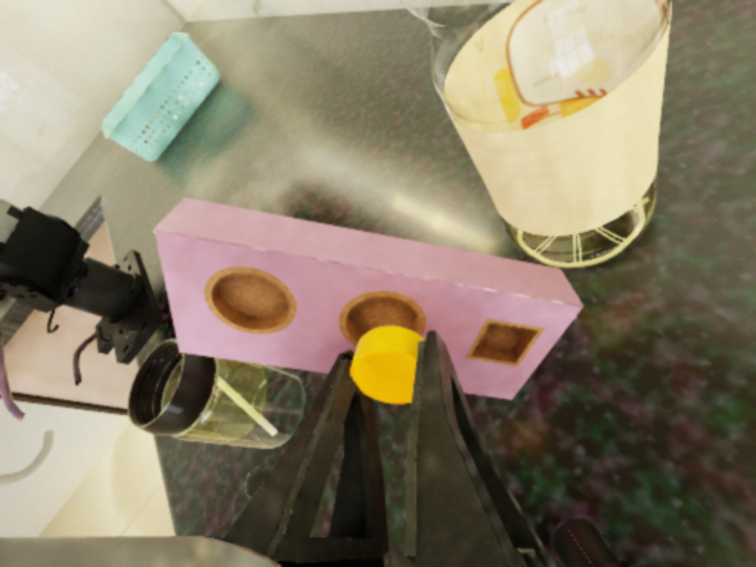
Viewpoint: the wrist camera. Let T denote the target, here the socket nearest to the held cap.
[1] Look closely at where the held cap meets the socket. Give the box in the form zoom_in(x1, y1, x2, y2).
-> zoom_in(290, 250, 490, 450)
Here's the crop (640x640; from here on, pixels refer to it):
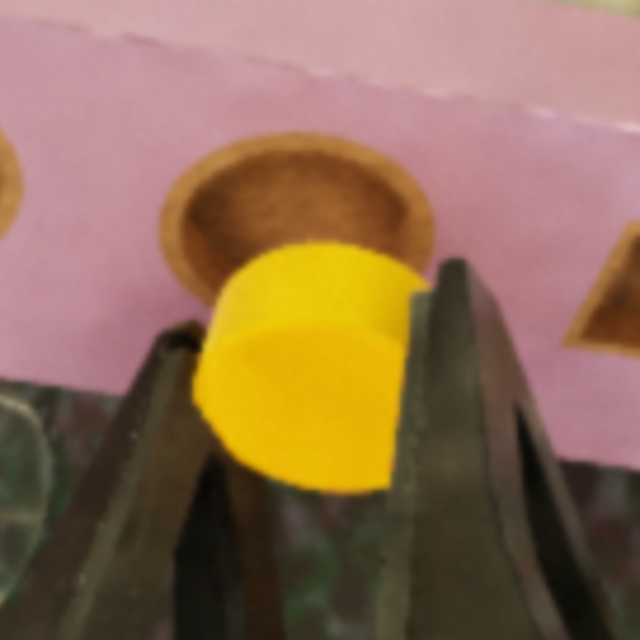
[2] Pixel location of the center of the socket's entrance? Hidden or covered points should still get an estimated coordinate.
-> x=296, y=238
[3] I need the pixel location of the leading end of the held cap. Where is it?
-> x=335, y=326
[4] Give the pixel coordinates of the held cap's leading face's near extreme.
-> x=337, y=238
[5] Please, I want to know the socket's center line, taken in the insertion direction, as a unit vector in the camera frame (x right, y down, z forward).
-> [0.02, -0.63, 0.78]
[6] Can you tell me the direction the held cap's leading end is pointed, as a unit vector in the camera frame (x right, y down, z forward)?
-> [0.16, -0.59, 0.79]
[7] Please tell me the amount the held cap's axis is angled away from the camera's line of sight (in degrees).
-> 47.7°
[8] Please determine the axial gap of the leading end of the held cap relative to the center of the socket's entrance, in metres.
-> 0.0166 m
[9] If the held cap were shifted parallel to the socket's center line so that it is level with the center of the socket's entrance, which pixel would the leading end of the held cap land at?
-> x=333, y=227
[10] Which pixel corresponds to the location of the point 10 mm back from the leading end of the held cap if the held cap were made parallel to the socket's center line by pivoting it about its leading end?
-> x=337, y=395
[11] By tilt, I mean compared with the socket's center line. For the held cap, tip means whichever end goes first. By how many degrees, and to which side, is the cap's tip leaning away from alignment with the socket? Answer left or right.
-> 8.0 degrees, right
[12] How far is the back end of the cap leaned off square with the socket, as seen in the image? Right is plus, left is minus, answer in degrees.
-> -8.0°
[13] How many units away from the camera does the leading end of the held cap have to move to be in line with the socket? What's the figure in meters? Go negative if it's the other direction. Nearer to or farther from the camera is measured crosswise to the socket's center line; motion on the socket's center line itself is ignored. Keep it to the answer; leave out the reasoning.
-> 0.0019
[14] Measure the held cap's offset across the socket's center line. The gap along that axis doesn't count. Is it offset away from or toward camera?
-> Toward
